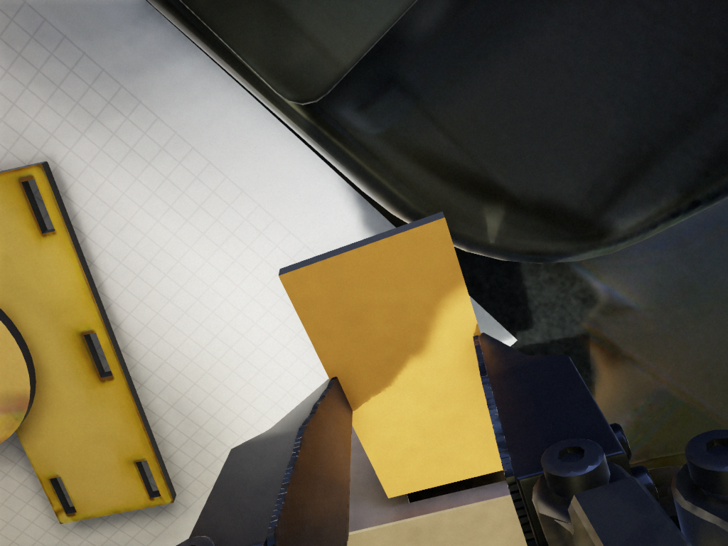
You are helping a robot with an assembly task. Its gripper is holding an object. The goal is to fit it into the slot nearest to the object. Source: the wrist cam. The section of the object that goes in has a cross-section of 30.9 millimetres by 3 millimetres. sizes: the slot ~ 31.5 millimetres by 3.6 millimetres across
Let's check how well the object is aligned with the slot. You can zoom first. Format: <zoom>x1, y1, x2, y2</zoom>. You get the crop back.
<zoom>298, 116, 728, 546</zoom>
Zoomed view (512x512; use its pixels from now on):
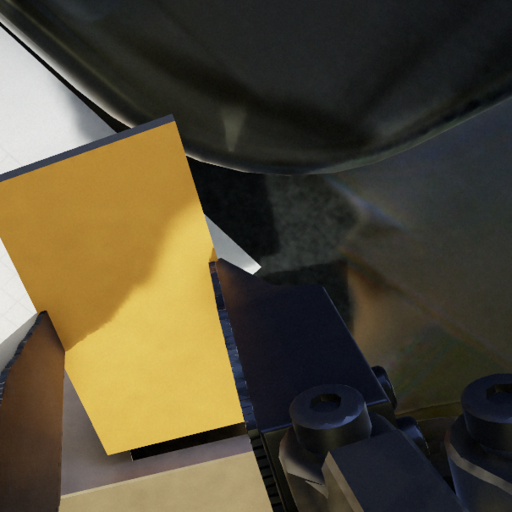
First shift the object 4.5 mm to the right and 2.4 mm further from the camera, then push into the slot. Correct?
No. Tilt the object's rear end 7° to the right and 4° further from the camera, pivoting on its leading end. Turn it 4° anticlockwise, as seen from its rear end. Then make that move, and slide it straight in.
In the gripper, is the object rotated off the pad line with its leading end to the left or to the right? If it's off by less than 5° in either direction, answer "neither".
neither
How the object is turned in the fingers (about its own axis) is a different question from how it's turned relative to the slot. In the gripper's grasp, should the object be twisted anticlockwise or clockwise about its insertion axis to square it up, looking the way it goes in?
Clockwise
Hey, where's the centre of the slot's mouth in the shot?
(210,435)
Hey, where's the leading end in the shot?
(185,432)
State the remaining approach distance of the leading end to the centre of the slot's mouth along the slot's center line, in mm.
3.8 mm
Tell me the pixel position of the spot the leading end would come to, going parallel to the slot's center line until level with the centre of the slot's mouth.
(189,448)
